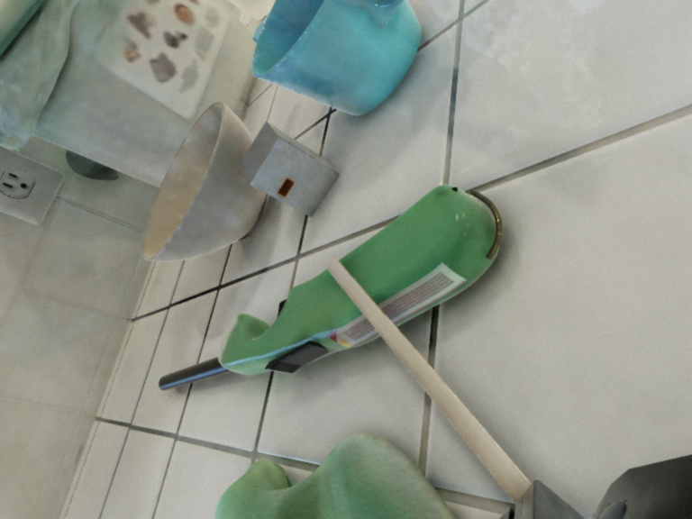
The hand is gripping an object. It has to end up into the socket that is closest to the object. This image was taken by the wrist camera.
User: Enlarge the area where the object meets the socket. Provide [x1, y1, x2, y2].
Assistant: [220, 150, 410, 340]
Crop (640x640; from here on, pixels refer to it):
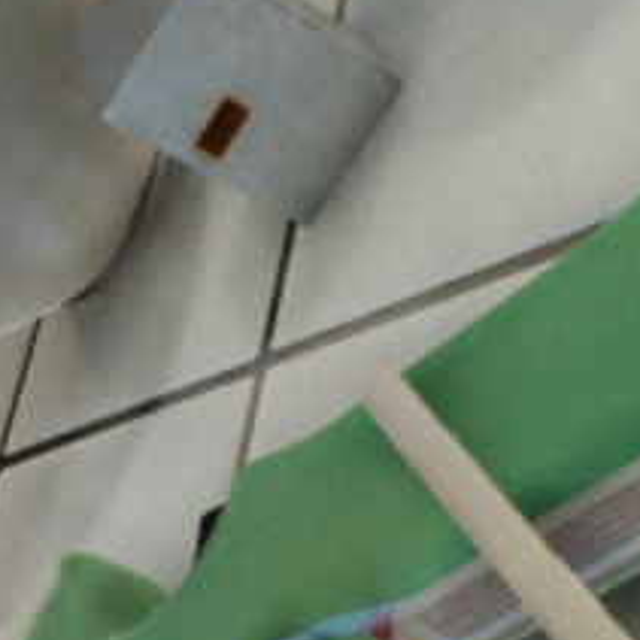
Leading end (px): [372, 379]
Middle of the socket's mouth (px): [222, 128]
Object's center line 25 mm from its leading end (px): [460, 484]
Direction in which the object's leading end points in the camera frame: [-0.43, -0.48, 0.76]
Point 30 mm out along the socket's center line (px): [267, 195]
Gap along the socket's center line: 87.0 mm
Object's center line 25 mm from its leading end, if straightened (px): [441, 485]
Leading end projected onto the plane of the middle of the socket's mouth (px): [213, 135]
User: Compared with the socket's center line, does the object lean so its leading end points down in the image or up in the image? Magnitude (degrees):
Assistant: 1 degree up
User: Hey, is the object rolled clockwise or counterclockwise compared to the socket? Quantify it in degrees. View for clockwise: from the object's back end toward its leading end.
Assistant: 1 degree counterclockwise
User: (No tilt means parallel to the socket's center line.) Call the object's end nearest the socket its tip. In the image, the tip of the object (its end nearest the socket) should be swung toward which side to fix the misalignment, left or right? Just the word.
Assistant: right
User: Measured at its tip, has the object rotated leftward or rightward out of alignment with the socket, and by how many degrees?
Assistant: Leftward, 5°
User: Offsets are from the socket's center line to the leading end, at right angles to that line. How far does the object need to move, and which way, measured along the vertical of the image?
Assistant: 1.0 mm toward the top
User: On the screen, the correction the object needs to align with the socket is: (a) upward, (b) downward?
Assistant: (a) upward
